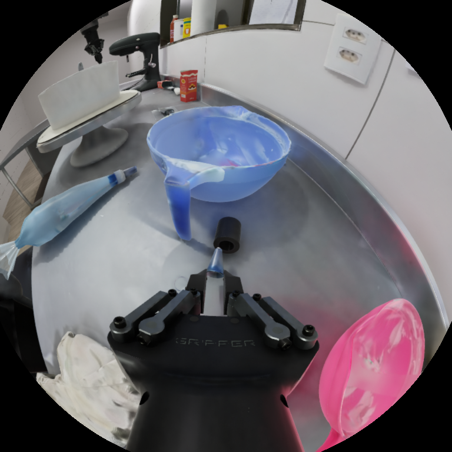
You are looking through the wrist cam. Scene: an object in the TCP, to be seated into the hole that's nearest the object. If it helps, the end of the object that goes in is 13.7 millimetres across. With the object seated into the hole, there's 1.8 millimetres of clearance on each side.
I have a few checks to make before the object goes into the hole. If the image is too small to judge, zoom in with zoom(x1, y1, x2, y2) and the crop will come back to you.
zoom(180, 210, 280, 310)
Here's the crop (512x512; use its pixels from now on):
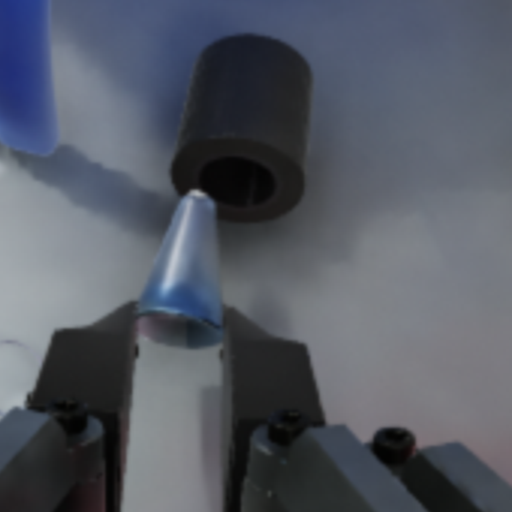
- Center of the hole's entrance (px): [237, 182]
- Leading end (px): [199, 194]
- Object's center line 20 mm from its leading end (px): [184, 281]
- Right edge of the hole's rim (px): [275, 189]
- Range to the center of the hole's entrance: 19.1 cm
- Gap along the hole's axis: 10.5 mm
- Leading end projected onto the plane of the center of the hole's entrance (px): [206, 156]
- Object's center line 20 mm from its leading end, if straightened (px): [184, 274]
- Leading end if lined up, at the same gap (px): [231, 220]

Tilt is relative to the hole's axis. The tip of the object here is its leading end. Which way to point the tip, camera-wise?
Away from the camera.

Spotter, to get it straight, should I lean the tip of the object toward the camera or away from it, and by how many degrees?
Away from the camera, 8°

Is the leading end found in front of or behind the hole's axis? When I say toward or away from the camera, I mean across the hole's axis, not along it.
In front

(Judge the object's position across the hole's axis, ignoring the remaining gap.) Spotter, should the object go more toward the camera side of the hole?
No

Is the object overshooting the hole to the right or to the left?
left

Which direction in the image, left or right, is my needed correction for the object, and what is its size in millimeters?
Right, 7.5 mm

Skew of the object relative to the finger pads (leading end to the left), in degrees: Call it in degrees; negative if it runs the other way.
-6
